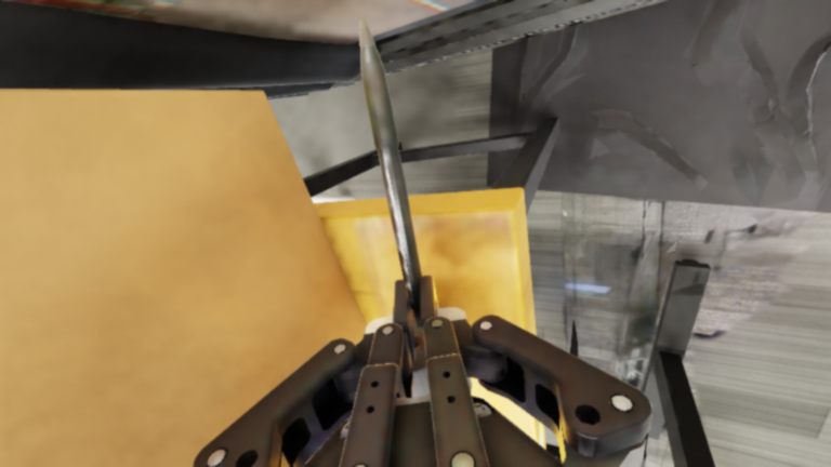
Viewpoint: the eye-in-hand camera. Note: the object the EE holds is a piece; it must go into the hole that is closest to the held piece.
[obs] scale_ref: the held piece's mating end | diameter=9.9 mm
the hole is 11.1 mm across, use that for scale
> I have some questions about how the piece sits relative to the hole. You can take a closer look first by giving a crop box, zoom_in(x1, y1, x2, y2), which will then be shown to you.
zoom_in(380, 240, 490, 350)
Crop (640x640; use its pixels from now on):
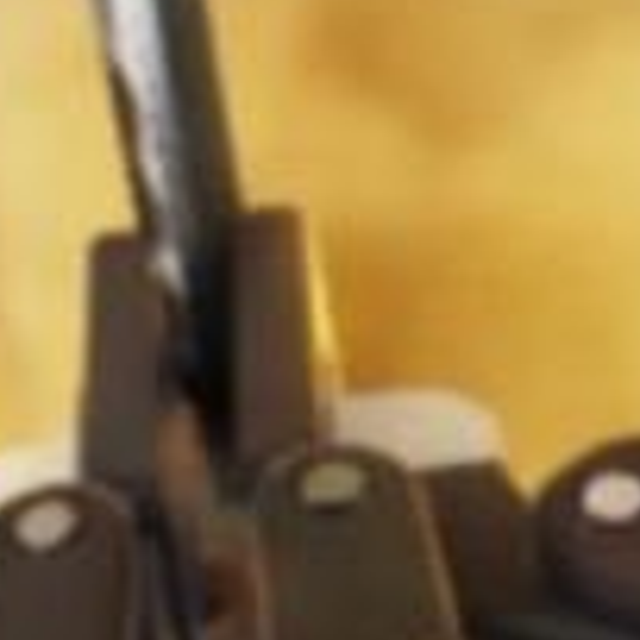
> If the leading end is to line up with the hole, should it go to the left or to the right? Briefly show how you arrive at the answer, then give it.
Leading end at (244, 488), hole at (191, 596)
Gap along the axis ≈ 11.3 mm
Pushed straight in, it lands at (282, 588)
Its miss has a component of 88.6 px to the right
Scale that way ≈ 10.58 px/mm
Offset = 88.6 / 10.58 = 8.4 mm
Final answer: Left
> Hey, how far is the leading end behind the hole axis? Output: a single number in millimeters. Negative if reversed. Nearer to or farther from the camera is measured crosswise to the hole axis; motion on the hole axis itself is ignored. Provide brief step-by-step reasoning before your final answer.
Leading end at (244, 488), hole at (191, 596)
Gap along the axis ≈ 11.3 mm
Pushed straight in, it lands at (282, 588)
Its miss has a component of 28.4 px toward the viewer
Scale that way ≈ 6.01 px/mm
Offset = 28.4 / 6.01 = 4.7 mm
Final answer: -4.7
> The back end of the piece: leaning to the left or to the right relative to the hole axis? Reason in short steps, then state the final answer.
Leading end at (244, 488)
30 mm back along its center line: (189, 200)
If it were straight, that would be at (137, 206)
The difference has a component of 49.4 px to the right
At about 11.39 px/mm, that's 49.4 / 11.39 = 4.3 mm
Its back end leans asin(4.3 / 30) = 8° that way, so its leading end points to the left
Final answer: Right
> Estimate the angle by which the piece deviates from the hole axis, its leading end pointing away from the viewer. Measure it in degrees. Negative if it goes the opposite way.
4
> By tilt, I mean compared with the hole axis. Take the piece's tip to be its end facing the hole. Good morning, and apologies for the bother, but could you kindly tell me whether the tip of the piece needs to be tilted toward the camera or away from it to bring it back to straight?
Toward
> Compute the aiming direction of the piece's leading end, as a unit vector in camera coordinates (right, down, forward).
[0.17, 0.93, 0.33]
